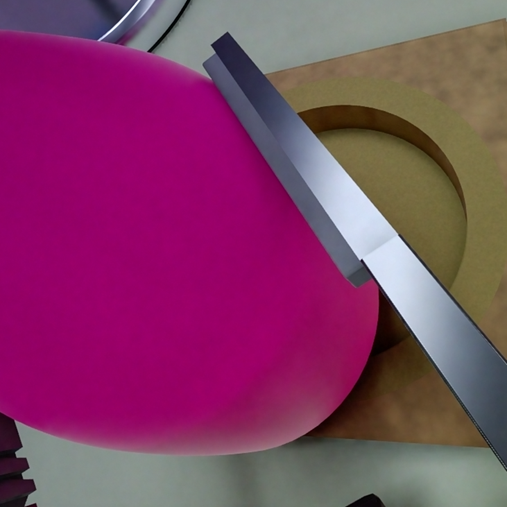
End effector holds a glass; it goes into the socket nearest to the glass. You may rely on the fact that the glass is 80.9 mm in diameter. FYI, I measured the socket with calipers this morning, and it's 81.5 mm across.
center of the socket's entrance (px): [318, 226]
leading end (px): [238, 303]
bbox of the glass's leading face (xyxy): [124, 177, 379, 451]
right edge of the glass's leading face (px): [378, 290]
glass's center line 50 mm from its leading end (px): [139, 253]
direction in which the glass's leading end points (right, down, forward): [0.41, 0.31, 0.86]
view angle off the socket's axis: 24.3°
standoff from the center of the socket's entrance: 6.1 mm
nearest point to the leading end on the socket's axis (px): [312, 219]
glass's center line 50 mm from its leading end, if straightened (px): [140, 259]
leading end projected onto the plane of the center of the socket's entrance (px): [246, 306]

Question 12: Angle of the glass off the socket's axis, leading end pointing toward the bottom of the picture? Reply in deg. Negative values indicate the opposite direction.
1.5

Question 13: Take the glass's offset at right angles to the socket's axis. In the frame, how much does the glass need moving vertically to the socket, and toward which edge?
22.5 mm, toward the top edge

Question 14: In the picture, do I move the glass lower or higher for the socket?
Move it higher in the picture.
